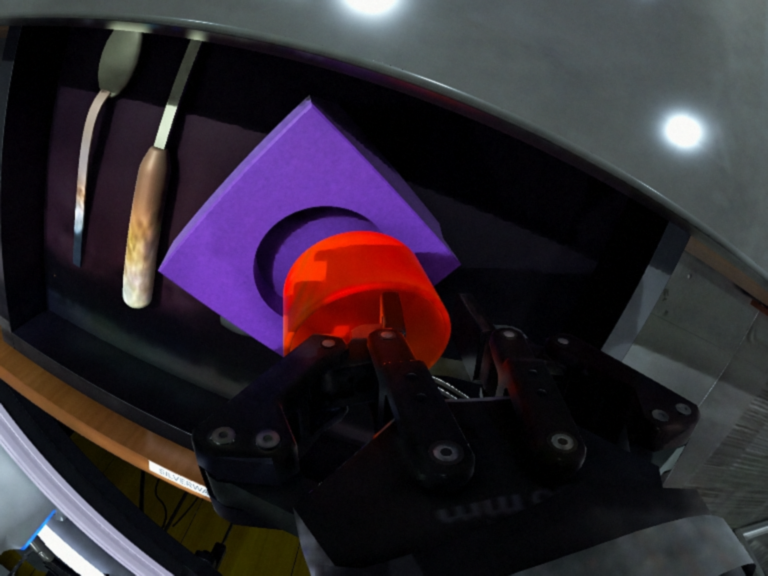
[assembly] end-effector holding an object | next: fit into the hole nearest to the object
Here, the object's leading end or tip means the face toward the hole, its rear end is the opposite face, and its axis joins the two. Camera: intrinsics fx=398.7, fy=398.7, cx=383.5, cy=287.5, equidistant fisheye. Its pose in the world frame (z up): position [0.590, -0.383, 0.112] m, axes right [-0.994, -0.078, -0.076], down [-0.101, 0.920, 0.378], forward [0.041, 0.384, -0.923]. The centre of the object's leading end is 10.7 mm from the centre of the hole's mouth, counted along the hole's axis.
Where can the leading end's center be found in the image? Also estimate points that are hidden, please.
[353, 287]
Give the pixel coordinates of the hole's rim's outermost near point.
[310, 207]
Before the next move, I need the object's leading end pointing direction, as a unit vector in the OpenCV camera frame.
[-0.23, -0.65, 0.73]
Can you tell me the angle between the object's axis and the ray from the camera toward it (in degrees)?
42
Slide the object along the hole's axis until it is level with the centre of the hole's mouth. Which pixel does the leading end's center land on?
[349, 273]
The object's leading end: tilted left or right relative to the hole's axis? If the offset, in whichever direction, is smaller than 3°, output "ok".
ok
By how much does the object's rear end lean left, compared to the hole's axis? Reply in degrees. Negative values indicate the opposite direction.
-1
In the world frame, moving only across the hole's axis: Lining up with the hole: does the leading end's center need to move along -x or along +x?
+x
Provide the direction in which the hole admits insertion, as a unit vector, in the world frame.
[0.28, -0.19, -0.94]
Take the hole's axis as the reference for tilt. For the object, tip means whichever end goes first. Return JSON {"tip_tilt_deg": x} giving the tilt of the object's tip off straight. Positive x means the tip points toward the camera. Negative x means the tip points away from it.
{"tip_tilt_deg": 7}
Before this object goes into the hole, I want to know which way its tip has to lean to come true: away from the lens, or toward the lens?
Away from the lens
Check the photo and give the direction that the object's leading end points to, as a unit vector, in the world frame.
[0.32, -0.30, -0.90]
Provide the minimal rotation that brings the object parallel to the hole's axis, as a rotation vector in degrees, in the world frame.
[6, 3, 1]
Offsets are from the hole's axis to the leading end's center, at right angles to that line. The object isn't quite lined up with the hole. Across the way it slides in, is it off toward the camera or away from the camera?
away
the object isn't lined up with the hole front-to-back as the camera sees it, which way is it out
back, away from the camera
